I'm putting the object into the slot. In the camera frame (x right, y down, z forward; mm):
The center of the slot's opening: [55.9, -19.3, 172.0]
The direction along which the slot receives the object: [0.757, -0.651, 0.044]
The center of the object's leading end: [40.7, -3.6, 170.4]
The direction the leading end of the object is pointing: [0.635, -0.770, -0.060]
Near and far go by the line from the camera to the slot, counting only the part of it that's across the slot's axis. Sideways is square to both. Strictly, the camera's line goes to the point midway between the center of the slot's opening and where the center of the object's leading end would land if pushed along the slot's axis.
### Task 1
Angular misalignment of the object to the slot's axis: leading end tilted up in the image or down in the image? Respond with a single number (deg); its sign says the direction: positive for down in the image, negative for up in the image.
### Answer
-9
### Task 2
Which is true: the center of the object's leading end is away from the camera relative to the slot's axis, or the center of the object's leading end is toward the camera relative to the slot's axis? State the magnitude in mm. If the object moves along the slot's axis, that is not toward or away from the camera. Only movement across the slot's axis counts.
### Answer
0.3 mm toward
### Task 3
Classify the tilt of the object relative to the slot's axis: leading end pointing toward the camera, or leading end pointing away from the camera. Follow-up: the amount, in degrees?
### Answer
7 degrees toward
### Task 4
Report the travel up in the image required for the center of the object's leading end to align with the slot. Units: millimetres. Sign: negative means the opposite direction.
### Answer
2.1
